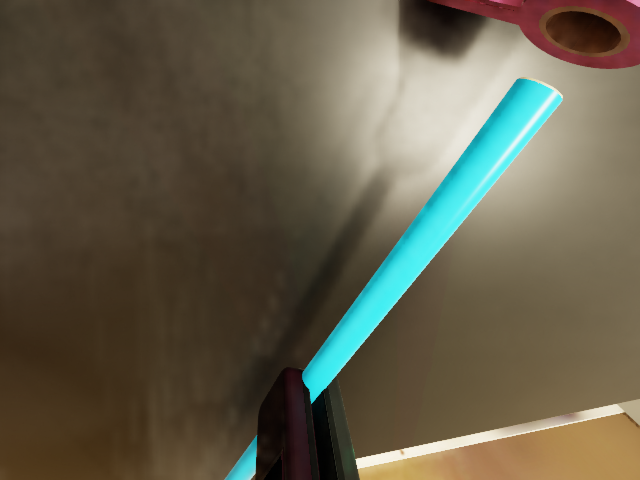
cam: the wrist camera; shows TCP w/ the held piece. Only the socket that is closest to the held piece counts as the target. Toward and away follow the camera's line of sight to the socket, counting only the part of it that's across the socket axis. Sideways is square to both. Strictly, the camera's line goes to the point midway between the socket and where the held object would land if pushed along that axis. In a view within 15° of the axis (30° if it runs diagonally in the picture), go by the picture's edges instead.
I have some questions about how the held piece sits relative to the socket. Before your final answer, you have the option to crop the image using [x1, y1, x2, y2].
[320, 0, 640, 320]
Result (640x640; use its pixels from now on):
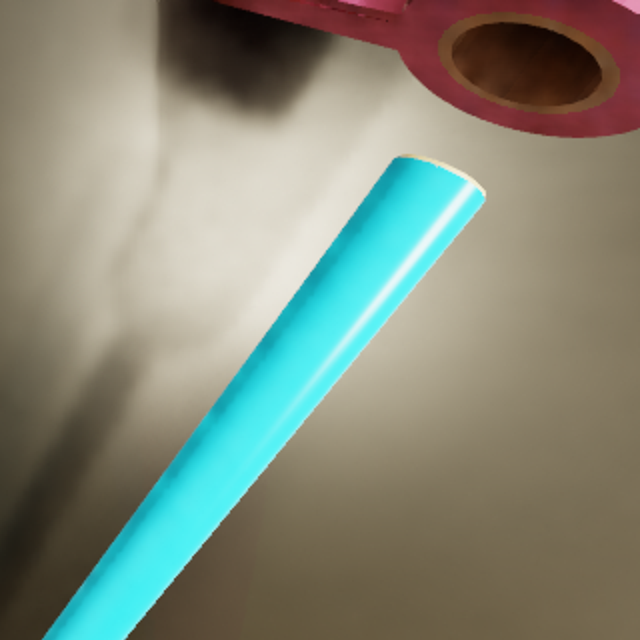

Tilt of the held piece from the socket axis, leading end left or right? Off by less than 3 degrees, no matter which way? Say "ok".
ok

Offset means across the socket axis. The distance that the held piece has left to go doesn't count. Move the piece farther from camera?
Yes

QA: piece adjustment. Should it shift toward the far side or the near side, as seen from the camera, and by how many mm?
Far side, 2 mm

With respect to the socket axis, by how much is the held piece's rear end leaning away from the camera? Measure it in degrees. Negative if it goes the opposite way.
+3.7

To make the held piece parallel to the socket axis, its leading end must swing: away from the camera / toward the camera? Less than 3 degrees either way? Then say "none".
Away

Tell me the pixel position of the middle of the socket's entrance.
(521, 67)

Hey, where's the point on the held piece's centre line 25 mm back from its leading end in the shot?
(233, 443)

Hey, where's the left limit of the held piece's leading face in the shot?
(395, 155)

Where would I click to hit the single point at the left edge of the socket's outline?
(453, 43)

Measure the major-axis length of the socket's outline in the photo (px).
154 px

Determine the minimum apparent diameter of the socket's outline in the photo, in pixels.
79 px

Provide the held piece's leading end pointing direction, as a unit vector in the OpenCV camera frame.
[0.45, -0.78, -0.43]

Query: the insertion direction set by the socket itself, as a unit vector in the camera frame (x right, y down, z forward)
[0.46, -0.81, -0.37]

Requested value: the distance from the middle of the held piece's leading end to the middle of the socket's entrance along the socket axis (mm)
9 mm

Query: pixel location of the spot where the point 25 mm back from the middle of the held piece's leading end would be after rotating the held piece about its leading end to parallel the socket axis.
(237, 449)

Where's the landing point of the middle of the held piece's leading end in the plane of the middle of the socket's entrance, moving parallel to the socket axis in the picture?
(531, 53)
